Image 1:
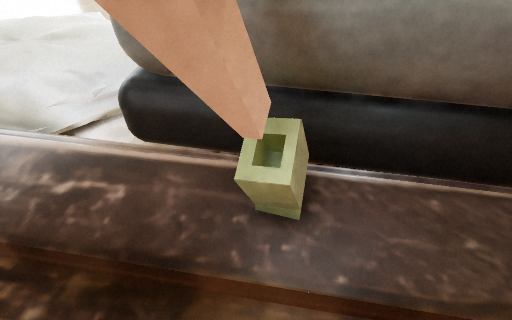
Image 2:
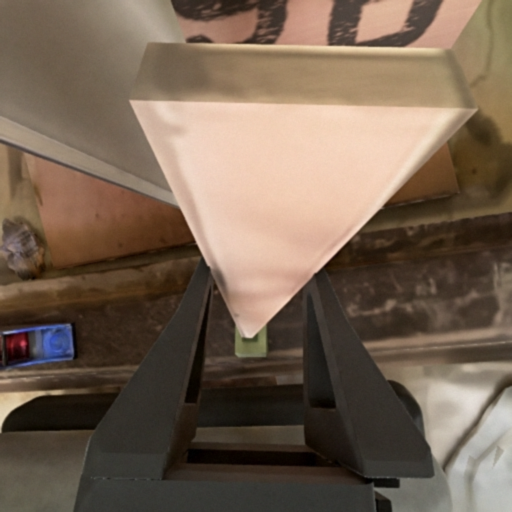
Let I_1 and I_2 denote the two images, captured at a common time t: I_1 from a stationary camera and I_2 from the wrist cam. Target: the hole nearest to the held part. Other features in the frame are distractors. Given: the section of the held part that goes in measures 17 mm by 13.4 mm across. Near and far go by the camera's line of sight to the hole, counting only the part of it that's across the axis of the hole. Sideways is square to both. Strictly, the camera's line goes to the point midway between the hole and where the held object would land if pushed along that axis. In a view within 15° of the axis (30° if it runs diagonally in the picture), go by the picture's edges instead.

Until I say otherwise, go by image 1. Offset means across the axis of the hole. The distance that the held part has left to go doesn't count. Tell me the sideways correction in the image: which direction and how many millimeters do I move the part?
Left, 1 mm

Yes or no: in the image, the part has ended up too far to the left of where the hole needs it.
No

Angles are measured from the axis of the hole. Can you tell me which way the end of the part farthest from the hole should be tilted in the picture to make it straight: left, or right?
Right

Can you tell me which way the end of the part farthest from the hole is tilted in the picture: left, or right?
Left
